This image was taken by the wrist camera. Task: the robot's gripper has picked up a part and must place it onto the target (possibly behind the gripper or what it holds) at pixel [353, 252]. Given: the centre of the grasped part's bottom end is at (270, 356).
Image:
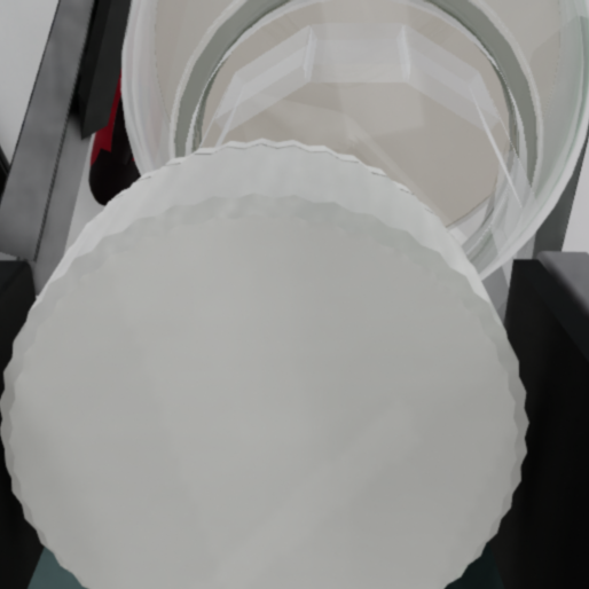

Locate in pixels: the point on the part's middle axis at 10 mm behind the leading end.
(268, 408)
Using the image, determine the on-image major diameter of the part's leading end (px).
425
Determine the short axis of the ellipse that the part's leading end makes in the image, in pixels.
388
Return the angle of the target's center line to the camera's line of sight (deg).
25.3
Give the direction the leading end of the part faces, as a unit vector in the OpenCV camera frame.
[-0.02, -0.51, 0.86]
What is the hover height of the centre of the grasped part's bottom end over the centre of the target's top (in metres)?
0.006
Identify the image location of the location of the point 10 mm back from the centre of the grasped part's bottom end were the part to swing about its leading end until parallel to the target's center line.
(260, 422)
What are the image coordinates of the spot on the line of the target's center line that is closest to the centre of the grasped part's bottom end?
(353, 283)
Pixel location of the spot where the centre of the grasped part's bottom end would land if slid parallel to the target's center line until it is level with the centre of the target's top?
(275, 323)
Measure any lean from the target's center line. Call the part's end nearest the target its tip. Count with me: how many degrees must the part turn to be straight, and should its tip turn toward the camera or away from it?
7.6 degrees, toward the camera.
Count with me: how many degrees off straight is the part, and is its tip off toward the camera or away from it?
7.6 degrees, away from the camera.
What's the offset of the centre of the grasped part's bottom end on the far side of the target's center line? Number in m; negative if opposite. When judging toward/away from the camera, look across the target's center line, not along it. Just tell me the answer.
0.008
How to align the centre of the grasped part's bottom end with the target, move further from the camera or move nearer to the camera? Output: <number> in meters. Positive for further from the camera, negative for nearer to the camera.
-0.008
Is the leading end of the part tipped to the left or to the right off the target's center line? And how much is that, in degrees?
3.1 degrees left
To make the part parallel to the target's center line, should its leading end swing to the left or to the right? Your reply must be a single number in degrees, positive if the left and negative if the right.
-3.1
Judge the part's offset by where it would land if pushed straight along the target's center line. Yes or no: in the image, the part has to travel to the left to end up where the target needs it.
No
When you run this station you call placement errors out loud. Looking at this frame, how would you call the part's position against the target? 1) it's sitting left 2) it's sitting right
1
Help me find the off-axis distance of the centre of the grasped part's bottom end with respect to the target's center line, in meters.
0.010
